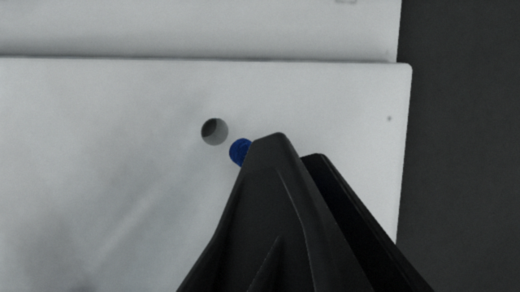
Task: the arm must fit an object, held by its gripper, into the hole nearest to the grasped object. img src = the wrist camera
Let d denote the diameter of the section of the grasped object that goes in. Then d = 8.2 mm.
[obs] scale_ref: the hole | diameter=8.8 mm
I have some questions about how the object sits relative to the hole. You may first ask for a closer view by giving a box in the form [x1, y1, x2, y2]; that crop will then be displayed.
[160, 110, 260, 210]
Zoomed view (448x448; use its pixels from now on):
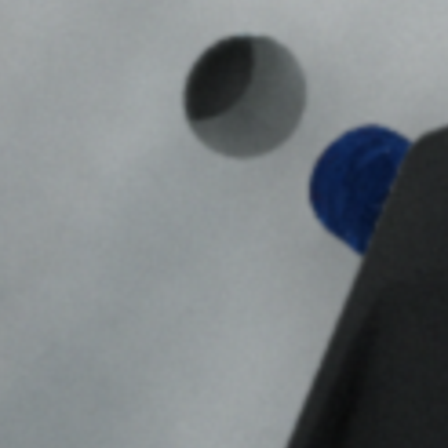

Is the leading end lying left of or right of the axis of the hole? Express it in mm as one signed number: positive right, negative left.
3.9

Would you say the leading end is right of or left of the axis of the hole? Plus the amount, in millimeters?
Right, 3.9 mm

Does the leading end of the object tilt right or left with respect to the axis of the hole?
Left

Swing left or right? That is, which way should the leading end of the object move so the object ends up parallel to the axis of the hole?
Right

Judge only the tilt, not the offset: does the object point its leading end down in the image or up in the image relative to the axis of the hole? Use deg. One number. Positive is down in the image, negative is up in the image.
-5

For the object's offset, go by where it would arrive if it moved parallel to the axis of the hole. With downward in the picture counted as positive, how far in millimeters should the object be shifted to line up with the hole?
-3.3 mm

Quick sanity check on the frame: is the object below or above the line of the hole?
Below

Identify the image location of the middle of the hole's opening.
x=246, y=96

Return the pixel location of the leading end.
x=360, y=180

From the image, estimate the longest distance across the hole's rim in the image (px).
125 px

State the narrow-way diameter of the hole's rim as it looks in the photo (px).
117 px

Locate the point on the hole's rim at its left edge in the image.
x=184, y=101

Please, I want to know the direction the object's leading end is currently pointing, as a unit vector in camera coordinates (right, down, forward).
[-0.46, -0.28, 0.85]

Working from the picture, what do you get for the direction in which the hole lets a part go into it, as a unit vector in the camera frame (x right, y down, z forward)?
[-0.35, -0.21, 0.91]

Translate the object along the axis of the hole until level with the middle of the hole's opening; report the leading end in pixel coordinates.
x=298, y=137

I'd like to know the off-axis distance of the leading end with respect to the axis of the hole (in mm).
5.1 mm
